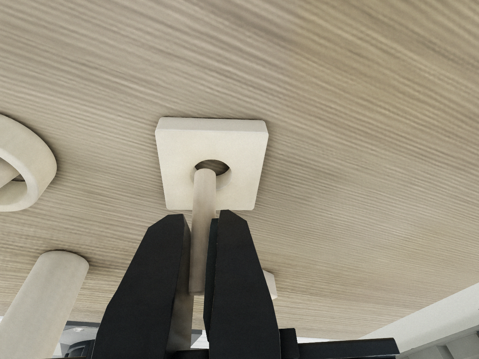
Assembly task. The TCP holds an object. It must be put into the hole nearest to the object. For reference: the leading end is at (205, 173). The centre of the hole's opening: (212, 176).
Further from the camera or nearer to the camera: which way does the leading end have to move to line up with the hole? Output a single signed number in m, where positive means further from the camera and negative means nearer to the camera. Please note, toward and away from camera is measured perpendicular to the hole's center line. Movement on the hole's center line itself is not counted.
+0.0027
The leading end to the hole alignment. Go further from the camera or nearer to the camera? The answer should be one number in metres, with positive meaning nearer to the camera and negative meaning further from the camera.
-0.0027
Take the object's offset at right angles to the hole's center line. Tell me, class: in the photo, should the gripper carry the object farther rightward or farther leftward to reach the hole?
It should carry it farther rightward.
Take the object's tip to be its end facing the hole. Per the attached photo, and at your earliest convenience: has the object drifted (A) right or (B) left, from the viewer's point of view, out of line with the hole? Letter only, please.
B
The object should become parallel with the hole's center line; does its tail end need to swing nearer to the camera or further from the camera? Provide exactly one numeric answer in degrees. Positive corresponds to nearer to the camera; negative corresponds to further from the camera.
+15
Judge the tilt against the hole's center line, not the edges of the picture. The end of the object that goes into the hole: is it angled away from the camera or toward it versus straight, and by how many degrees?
Toward the camera, 15°
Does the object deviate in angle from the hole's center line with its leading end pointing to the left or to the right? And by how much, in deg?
Left, 1 degree
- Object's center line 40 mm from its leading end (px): (202, 272)
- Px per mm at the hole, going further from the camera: 1.7
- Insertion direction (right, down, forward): [-0.06, -0.67, 0.74]
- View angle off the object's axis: 56 degrees
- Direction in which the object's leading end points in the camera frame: [-0.05, -0.84, 0.54]
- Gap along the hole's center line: 0.0017 m
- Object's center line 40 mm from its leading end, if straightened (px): (200, 259)
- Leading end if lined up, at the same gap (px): (211, 178)
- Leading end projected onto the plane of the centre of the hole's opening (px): (205, 171)
